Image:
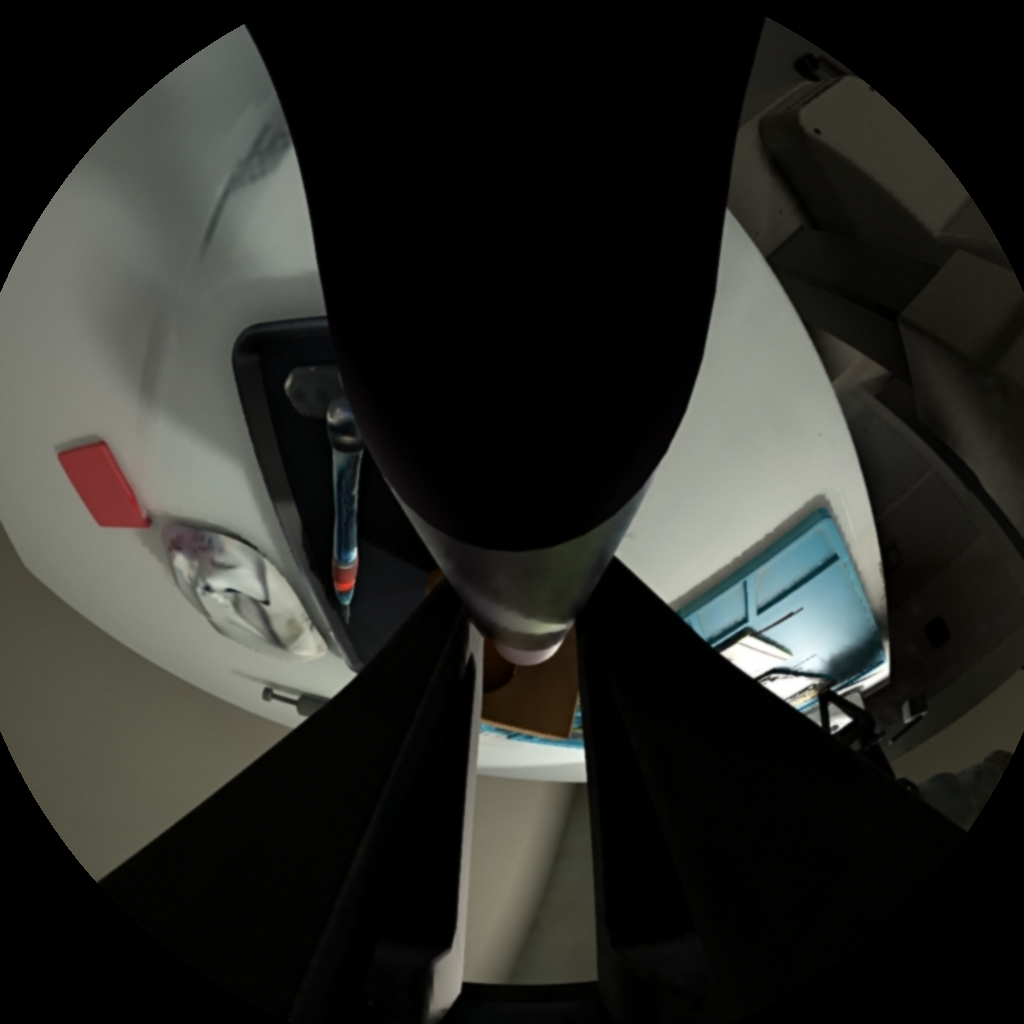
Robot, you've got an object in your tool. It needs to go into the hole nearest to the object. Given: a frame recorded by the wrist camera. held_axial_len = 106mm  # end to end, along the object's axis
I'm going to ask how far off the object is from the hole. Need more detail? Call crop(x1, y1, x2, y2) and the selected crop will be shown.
crop(380, 440, 720, 780)
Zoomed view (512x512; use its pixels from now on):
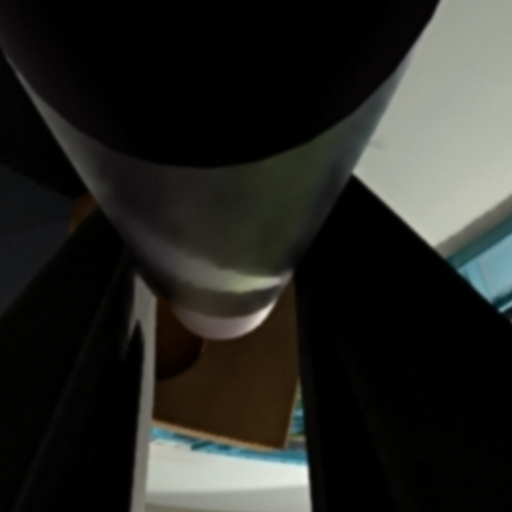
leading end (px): (221, 284)
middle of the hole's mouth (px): (151, 323)
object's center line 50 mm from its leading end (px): (219, 168)
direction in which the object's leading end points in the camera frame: [0.04, 0.46, 0.89]
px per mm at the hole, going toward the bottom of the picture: 5.3
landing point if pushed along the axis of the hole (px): (210, 308)
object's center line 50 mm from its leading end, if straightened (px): (296, 101)

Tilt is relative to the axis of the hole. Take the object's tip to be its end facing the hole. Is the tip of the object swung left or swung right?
It's swung right.

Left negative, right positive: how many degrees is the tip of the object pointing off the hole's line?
7°

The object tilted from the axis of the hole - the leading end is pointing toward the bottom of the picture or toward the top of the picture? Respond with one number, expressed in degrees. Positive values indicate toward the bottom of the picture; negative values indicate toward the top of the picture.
-7

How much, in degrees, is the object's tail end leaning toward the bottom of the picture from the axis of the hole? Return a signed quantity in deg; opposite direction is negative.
7

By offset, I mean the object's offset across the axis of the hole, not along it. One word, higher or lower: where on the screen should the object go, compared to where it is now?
lower

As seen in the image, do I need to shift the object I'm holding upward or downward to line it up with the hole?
downward
